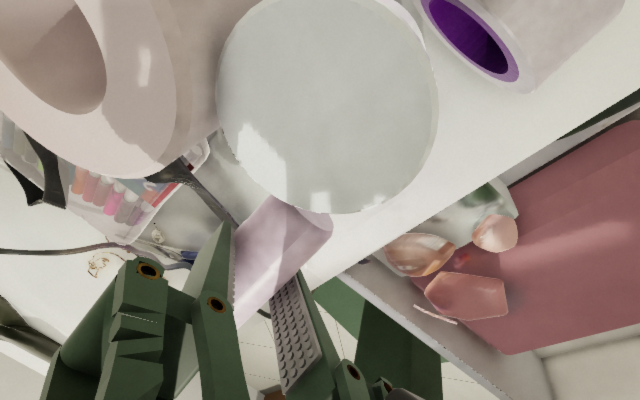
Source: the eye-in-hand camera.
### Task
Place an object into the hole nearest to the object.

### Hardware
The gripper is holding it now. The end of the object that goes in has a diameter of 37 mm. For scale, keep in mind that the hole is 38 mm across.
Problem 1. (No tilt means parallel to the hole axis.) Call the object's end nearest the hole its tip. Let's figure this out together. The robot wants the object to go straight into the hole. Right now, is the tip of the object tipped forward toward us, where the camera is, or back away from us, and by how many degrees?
Back away from us, 6 degrees.

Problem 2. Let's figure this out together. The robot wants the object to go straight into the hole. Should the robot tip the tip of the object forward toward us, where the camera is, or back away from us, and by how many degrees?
Forward toward us, 6 degrees.

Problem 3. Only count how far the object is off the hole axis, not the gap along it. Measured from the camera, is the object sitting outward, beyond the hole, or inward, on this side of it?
Outward

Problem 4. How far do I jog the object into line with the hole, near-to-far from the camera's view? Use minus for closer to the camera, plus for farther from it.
-2.0 mm
